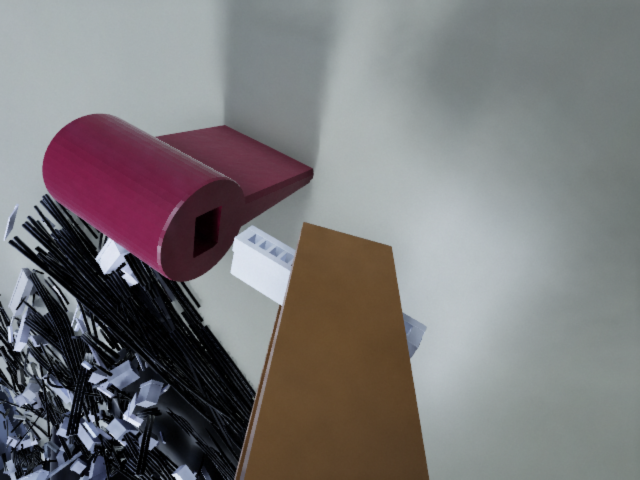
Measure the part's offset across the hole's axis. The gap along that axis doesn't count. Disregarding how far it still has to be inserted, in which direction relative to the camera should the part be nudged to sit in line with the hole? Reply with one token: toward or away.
away

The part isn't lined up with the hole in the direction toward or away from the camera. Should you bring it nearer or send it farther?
Farther

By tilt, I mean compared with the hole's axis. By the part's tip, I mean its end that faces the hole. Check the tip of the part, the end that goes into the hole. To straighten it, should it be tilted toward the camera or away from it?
Away from it

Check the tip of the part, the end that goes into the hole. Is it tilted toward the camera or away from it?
Toward the camera

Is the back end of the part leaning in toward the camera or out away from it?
away
